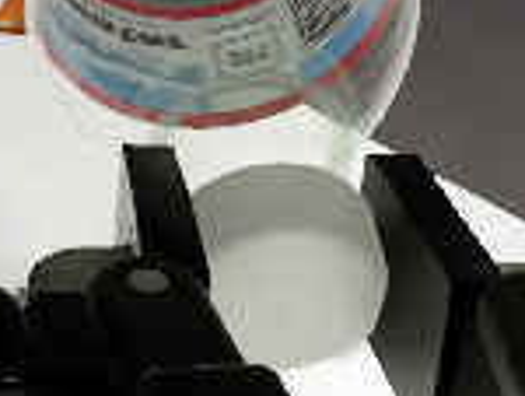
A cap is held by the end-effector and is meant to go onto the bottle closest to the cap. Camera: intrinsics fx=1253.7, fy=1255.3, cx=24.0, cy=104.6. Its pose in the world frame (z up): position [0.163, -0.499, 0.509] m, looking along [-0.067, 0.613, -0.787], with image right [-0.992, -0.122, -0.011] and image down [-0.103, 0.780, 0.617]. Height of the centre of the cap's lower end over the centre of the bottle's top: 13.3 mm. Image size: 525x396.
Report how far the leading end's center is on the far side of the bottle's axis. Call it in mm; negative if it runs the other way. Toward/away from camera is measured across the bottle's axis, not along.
3
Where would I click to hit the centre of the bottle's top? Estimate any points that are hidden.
[250, 157]
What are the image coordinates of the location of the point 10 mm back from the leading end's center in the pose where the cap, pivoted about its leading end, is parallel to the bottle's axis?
[280, 298]
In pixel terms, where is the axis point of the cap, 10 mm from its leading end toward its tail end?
[280, 298]
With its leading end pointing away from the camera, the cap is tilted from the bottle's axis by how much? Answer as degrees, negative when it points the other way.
0
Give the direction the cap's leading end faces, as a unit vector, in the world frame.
[0.00, 0.01, -1.00]
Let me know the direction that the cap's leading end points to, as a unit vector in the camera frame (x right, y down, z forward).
[0.01, -0.61, 0.79]
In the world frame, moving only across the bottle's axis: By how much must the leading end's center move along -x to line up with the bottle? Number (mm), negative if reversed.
-1
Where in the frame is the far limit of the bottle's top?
[265, 230]
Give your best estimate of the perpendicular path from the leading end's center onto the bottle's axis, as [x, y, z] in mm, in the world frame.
[1.4, -3.2, 0.0]
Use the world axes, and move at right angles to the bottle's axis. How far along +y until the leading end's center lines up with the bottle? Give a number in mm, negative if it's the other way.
-3
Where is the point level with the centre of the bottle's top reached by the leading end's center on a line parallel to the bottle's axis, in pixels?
[255, 175]
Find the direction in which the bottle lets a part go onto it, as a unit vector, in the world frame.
[0.00, 0.00, -1.00]
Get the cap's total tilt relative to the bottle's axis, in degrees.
0°
